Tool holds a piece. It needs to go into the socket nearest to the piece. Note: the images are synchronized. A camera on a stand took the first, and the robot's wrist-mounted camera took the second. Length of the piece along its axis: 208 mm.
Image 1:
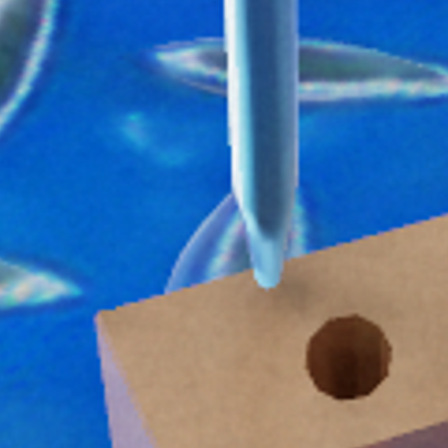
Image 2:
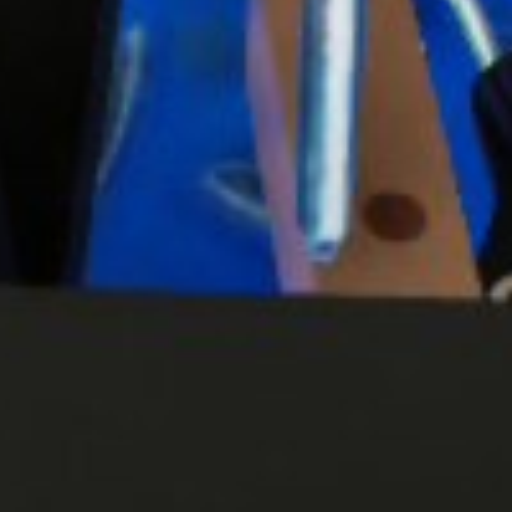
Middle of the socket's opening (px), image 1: [348, 357]
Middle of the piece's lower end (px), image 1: [268, 276]
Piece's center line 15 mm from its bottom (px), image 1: [258, 104]
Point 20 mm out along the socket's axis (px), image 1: [342, 124]
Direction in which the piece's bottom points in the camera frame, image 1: [-0.04, 0.69, 0.73]
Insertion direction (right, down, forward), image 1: [-0.04, 0.68, 0.73]
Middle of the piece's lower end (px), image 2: [321, 252]
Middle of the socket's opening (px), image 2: [395, 217]
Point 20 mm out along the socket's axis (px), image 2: [406, 135]
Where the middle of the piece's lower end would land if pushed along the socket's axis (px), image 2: [321, 253]
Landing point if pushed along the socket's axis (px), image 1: [269, 277]
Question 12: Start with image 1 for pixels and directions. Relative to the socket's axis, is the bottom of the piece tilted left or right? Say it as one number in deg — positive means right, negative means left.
0.1
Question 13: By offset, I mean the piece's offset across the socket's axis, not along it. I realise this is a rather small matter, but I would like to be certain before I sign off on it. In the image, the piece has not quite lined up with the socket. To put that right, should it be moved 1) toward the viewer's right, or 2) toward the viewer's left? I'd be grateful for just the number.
1
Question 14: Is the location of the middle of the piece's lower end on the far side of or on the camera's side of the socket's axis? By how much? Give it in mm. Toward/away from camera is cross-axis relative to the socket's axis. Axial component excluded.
Far side, 7 mm
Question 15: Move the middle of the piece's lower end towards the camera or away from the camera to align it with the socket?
Towards
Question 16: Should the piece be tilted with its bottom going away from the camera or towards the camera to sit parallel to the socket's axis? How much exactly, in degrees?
Away, 0.3 degrees
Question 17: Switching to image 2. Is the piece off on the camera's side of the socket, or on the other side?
the camera's side
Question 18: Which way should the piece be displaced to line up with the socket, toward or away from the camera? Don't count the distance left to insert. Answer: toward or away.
away
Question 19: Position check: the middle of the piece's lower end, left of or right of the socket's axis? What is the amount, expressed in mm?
Left, 7 mm
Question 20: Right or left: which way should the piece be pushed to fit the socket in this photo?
It should be pushed to the right.
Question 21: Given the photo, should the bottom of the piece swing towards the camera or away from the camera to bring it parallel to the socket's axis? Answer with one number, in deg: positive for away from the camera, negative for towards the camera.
-0.1
